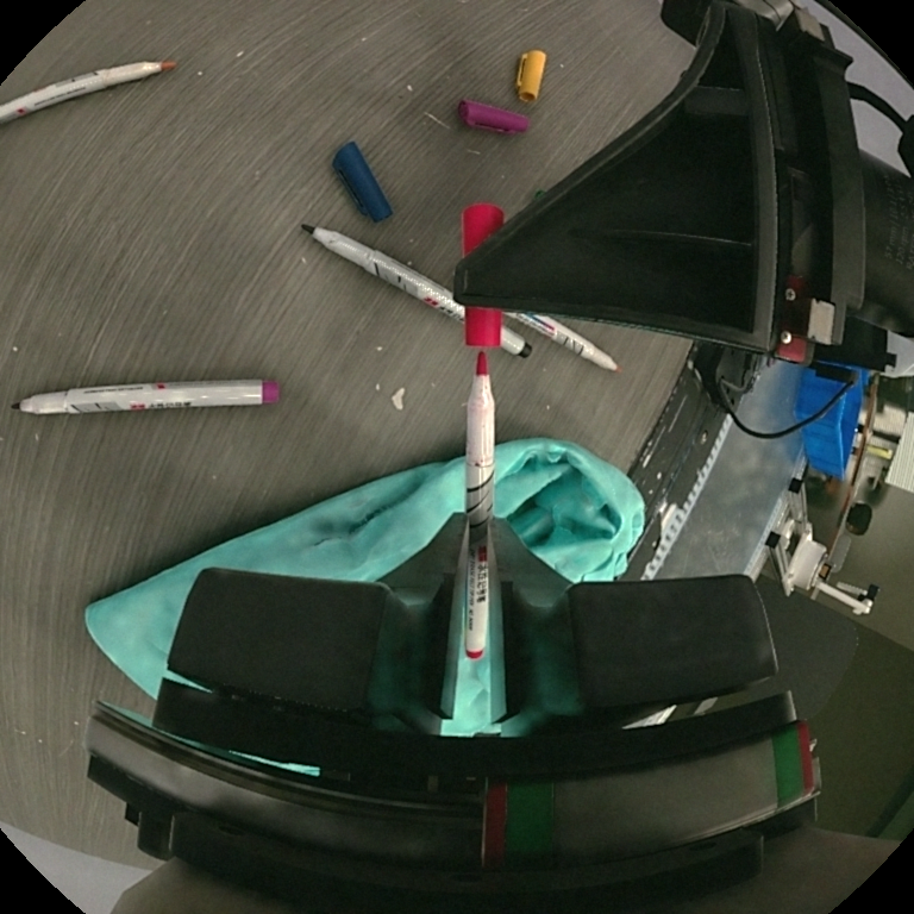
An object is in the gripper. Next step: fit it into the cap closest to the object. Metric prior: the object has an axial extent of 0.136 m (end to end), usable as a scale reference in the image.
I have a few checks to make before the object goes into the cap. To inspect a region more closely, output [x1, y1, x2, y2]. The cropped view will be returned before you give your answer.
[420, 330, 550, 460]
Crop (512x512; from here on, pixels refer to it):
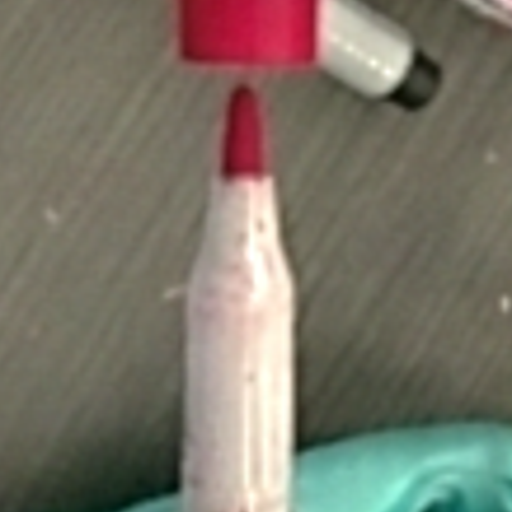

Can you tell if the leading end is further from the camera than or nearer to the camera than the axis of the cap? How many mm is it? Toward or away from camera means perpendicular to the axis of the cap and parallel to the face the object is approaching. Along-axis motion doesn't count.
Unclear from this view: somewhere between 14.0 mm nearer and 8.0 mm further. A closer look or another angle would help.
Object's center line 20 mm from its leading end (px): (240, 330)
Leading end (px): (243, 83)
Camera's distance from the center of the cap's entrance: 12.2 cm
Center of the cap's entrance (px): (248, 62)
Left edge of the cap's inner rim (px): (187, 61)
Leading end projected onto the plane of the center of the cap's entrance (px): (244, 61)
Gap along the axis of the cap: 1.7 mm
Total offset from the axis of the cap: 0.3 mm
